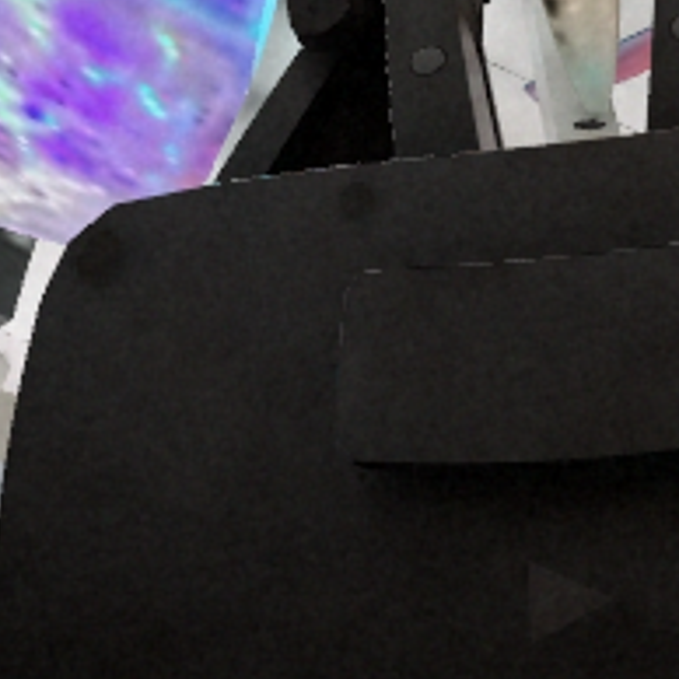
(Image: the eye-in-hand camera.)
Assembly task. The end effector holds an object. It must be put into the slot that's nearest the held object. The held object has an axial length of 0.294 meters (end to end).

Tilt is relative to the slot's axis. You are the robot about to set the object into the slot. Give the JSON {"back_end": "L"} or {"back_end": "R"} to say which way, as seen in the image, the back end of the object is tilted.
{"back_end": "L"}
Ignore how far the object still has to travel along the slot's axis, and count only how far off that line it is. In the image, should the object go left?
Yes
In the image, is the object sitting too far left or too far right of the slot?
Right
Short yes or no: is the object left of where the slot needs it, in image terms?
No
